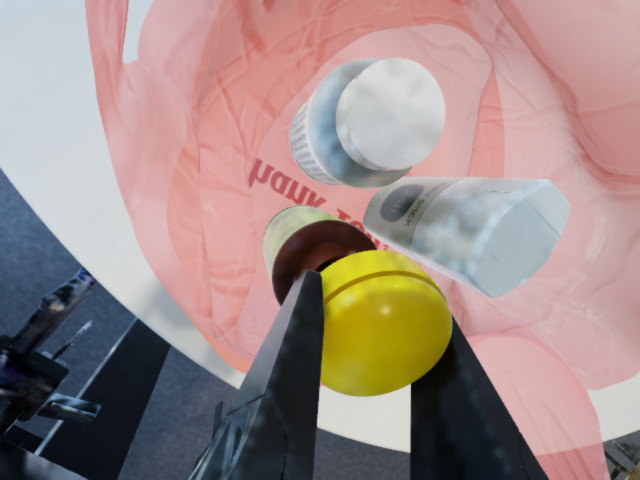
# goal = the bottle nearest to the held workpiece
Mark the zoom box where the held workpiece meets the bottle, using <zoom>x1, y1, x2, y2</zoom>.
<zoom>240, 170, 500, 430</zoom>
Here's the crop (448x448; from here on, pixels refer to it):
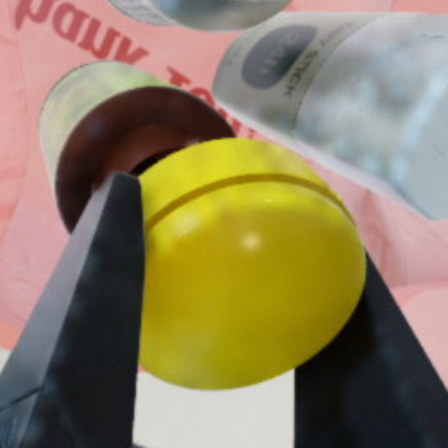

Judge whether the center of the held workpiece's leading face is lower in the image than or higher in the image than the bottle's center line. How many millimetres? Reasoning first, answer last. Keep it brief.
Leading end at (216, 240), bottle at (181, 217)
Gap along the axis ≈ 26.3 mm
Pushed straight on, it lands at (175, 193)
Its miss has a component of 24.4 px up in the image
Scale that way ≈ 4.52 px/mm
Offset = 24.4 / 4.52 = 5.4 mm
Answer: 5.4 mm higher

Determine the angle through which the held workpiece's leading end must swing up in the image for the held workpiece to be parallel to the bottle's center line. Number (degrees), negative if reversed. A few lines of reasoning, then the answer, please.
Leading end at (216, 240)
10 mm back along its center line: (236, 281)
If it were straight, that would be at (238, 265)
The difference has a component of 17.9 px down in the image
At about 6.1 px/mm, that's 17.9 / 6.1 = 2.9 mm
Its back end leans asin(2.9 / 10) = 17° that way, so its leading end points up in the image
Answer: -17

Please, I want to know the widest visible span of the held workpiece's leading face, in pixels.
235

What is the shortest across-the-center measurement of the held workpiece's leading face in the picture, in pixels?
177

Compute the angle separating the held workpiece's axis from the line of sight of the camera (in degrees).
43

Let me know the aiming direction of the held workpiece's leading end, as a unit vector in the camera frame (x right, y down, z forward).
[-0.19, -0.46, 0.87]

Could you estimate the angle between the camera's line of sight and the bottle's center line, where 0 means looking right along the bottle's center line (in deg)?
26

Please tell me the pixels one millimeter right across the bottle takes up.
4.5
